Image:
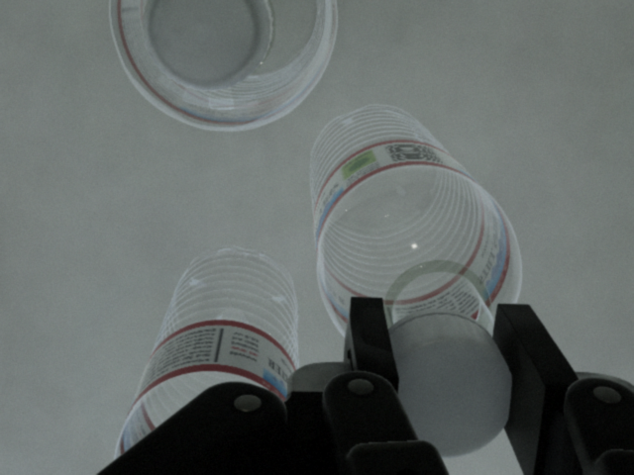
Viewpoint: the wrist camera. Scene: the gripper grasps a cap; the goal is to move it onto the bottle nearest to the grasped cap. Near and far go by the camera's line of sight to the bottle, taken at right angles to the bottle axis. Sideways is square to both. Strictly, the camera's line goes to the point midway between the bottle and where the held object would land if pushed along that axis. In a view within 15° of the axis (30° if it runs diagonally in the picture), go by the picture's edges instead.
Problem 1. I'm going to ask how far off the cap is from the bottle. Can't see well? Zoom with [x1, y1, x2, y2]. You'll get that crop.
[200, 100, 570, 470]
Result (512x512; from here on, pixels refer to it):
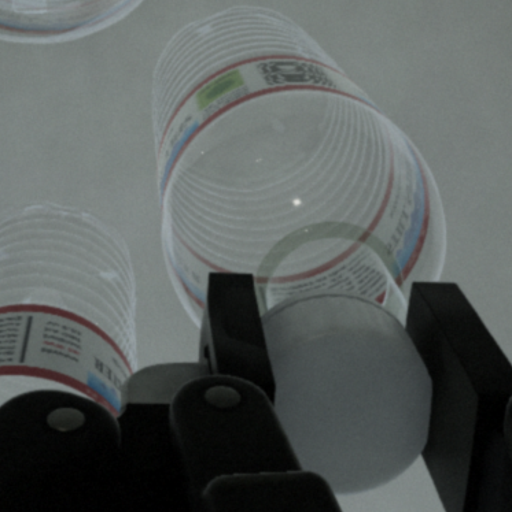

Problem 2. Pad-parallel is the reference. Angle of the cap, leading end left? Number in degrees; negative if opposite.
1

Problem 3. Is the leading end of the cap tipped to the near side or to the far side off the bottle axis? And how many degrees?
3° to the far side

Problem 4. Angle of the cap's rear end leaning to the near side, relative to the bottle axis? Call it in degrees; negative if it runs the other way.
3

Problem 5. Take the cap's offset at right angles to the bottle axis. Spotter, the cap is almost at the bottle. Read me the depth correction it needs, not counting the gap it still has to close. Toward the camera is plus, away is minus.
-8 mm

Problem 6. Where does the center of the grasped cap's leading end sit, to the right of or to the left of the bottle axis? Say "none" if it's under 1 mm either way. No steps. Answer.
Left
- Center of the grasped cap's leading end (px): (325, 372)
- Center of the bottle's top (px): (329, 294)
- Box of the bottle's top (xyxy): [253, 223, 403, 362]
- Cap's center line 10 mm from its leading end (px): (337, 401)
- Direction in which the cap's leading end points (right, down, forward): [-0.02, -0.27, 0.96]
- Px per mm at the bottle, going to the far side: 4.6
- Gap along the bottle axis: 41 mm
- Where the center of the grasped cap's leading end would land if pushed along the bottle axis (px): (286, 271)
